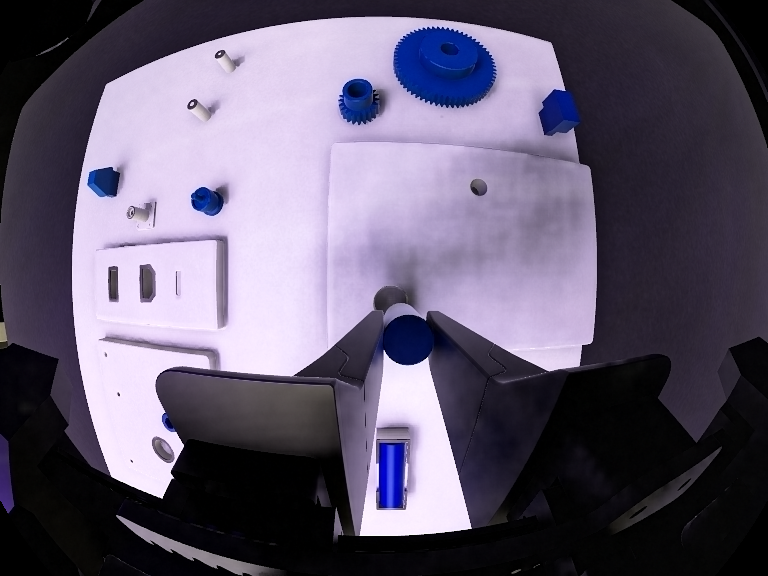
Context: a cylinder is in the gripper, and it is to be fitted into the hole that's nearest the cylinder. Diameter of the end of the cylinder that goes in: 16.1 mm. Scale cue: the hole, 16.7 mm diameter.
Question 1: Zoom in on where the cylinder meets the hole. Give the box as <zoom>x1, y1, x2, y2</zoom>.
<zoom>330, 230, 460, 360</zoom>
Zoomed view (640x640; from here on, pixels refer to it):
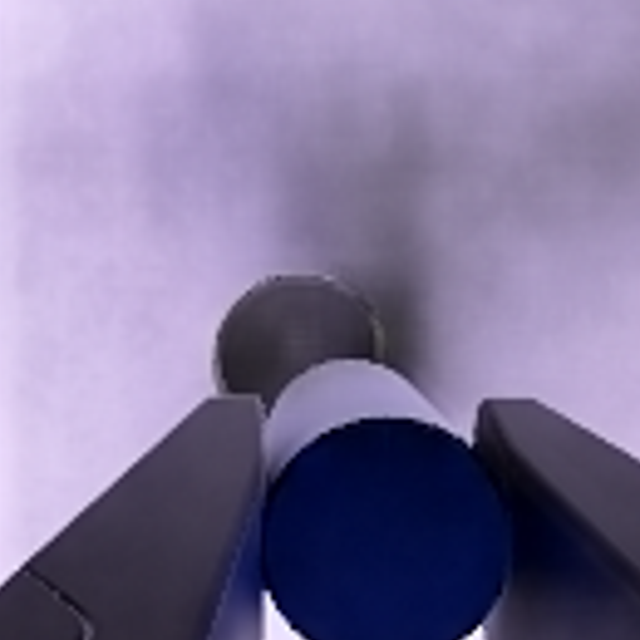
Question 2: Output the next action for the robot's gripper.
Shift the cylinder 5 mm left and 8 mm up in the image. Then guide it straight in.
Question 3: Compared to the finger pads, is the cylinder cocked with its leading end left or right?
right
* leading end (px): (349, 443)
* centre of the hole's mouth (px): (300, 361)
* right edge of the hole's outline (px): (388, 361)
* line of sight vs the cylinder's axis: 8°
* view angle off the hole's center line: 6°
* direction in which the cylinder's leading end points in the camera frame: [0.01, -0.02, 1.00]
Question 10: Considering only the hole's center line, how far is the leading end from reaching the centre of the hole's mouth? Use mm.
Unclear when looking along the axis: about 0 to 6 mm. A side view would settle it.
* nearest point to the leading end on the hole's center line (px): (301, 364)
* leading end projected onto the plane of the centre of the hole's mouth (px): (347, 438)
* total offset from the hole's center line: 9 mm
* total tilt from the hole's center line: 1°
